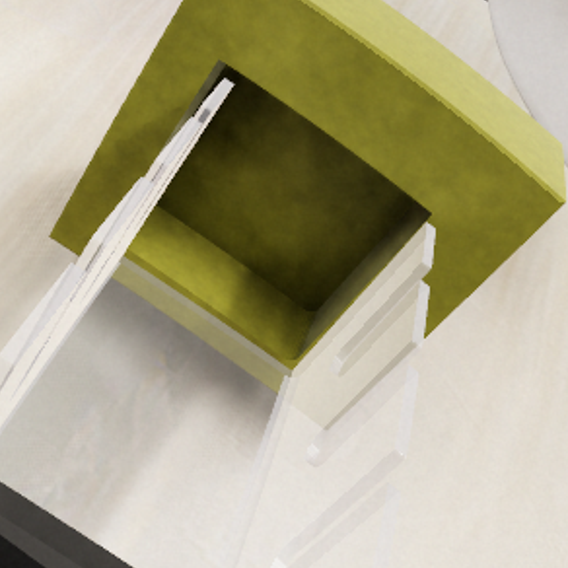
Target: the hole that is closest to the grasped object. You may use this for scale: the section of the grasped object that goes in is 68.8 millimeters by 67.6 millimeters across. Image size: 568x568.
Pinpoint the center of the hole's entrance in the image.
[260, 222]

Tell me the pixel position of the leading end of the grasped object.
[265, 239]

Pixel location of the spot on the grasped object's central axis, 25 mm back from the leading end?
[246, 278]

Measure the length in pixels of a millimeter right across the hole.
3.5

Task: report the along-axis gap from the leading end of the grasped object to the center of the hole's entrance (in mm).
5.7 mm

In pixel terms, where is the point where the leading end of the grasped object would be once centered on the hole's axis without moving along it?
[255, 230]

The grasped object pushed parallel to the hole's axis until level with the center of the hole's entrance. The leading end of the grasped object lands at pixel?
[269, 230]

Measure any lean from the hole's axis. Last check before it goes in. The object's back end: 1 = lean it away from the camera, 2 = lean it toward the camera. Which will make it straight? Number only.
1

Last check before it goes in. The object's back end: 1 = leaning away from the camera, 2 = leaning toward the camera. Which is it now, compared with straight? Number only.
2

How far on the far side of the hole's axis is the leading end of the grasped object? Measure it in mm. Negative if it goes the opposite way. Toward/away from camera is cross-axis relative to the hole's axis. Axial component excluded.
1.0

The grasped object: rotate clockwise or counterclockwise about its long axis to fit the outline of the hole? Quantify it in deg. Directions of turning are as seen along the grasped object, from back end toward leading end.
clockwise, 0.1°

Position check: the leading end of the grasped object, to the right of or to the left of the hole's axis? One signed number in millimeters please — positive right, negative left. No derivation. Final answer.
3.4

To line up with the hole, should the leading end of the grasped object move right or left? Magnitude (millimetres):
left, 3.4 mm

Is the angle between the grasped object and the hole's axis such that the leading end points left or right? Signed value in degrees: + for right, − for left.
-1.8

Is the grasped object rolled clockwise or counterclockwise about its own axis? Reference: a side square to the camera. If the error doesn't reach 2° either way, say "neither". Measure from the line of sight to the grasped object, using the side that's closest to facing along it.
clockwise
